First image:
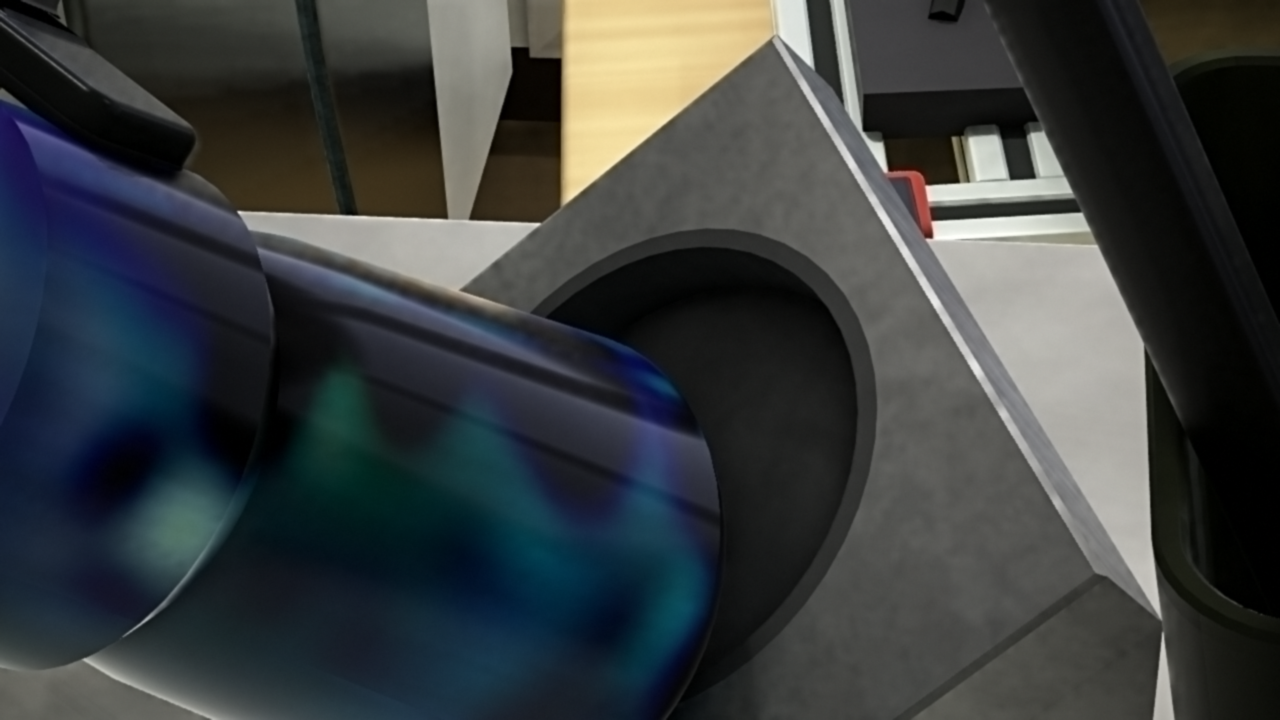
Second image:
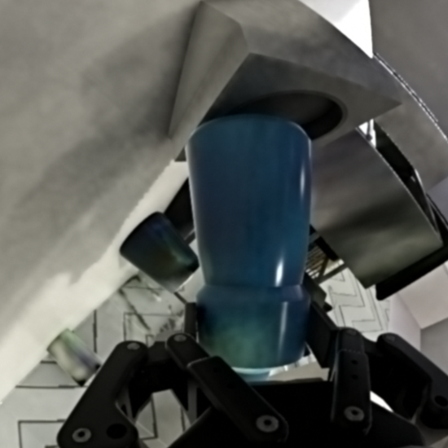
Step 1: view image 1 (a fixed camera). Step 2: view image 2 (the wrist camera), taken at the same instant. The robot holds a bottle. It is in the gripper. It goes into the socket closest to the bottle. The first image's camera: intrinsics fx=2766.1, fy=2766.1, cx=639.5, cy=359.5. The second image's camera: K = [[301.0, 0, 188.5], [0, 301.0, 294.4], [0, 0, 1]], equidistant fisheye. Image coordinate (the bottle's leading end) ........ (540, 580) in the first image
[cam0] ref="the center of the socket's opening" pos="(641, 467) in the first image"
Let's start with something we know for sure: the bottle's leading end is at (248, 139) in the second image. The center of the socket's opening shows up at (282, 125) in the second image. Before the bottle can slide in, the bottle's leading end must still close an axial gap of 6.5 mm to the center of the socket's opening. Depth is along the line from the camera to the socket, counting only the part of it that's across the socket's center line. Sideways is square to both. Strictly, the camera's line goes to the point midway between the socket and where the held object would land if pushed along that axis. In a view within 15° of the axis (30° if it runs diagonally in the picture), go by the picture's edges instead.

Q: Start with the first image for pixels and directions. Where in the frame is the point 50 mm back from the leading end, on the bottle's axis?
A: (303, 493)
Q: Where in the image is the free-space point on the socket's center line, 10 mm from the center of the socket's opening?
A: (604, 441)
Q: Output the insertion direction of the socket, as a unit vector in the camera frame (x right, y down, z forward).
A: [0.55, 0.41, 0.73]
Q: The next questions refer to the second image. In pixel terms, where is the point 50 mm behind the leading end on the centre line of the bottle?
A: (252, 223)
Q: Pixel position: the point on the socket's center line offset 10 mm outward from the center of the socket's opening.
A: (286, 140)
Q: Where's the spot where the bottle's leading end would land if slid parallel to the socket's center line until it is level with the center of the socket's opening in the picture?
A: (246, 130)
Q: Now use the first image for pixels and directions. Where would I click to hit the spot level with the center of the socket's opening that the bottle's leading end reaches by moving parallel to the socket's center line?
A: (565, 596)
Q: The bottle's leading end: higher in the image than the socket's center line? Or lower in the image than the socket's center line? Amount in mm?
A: lower, 22.0 mm
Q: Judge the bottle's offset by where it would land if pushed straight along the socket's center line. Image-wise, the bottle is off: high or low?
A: Low
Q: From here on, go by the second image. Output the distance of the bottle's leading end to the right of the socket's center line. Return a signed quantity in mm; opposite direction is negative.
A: -21.9
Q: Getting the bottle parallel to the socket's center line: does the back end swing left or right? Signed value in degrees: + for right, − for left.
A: 8
